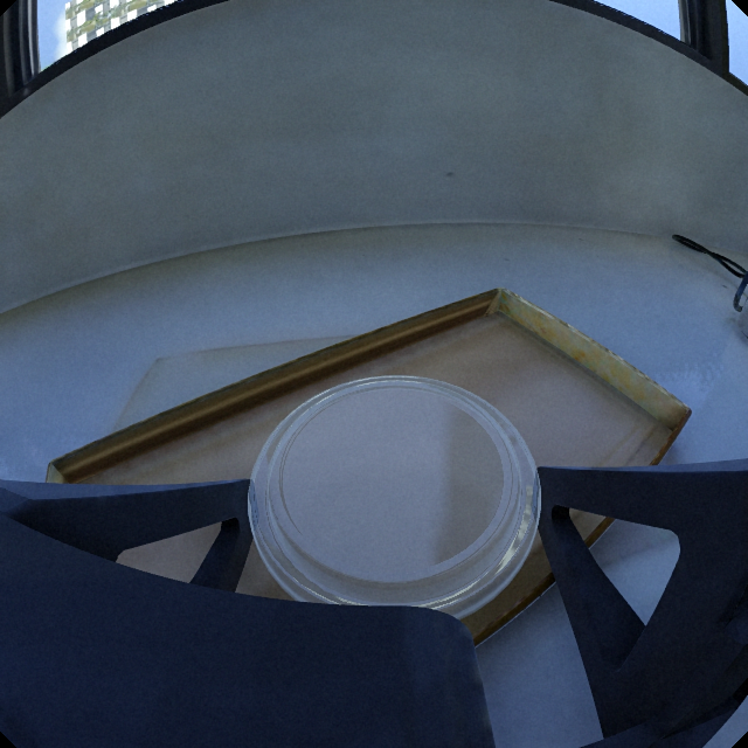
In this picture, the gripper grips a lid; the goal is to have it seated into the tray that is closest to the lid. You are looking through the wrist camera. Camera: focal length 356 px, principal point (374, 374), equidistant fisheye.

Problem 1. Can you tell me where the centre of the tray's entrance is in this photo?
(365, 462)

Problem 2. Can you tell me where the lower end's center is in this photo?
(394, 484)

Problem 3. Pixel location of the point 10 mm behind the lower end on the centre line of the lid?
(393, 466)

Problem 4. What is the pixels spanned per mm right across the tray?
2.9

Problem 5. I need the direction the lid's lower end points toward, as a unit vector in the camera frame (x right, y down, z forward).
[0.05, 0.76, 0.65]

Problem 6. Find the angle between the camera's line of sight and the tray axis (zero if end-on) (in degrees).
36.3°

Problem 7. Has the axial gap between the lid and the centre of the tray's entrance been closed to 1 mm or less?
no

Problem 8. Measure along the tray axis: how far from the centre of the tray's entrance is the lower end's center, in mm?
7.8 mm

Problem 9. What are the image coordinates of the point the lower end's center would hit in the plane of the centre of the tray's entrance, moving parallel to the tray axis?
(394, 497)

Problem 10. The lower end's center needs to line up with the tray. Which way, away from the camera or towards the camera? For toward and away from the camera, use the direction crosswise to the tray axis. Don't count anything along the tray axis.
away

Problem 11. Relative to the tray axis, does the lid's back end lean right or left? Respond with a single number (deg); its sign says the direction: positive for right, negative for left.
+0.5

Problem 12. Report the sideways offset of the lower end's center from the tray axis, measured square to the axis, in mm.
17.4 mm
